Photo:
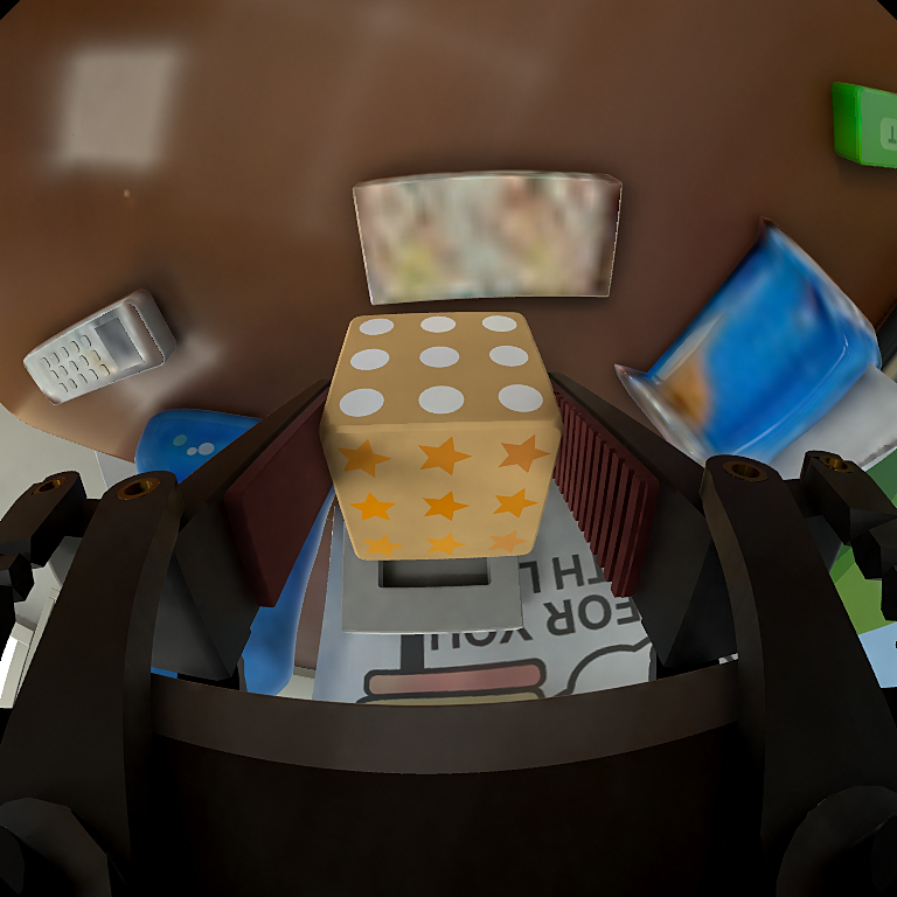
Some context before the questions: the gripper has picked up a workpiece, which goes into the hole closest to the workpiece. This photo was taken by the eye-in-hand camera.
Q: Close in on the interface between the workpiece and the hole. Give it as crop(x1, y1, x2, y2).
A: crop(200, 190, 590, 580)
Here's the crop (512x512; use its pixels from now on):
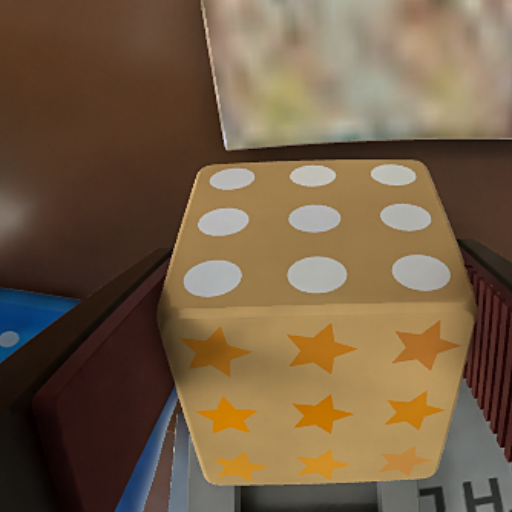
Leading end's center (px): (318, 396)
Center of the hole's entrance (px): (306, 449)
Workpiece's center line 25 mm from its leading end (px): (316, 329)
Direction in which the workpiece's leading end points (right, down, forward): [0.00, 0.71, 0.70]
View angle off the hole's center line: 15°
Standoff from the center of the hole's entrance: 72.4 mm
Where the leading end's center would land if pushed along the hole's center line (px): (321, 461)
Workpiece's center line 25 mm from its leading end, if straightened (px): (316, 358)
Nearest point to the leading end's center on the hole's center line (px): (297, 379)
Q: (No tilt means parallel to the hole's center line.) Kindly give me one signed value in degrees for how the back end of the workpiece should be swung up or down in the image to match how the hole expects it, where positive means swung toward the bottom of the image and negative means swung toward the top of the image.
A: +19°
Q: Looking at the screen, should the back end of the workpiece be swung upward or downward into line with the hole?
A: downward
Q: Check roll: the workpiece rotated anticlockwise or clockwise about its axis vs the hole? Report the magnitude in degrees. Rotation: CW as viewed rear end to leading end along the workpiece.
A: 0°
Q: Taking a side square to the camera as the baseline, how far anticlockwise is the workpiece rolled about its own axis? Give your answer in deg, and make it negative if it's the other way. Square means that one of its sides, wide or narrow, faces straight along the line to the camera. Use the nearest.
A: 1
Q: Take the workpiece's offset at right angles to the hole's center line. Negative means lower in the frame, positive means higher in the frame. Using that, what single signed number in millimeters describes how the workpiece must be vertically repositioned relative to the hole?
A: +4.9 mm
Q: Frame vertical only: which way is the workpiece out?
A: Toward the bottom
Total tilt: 19°
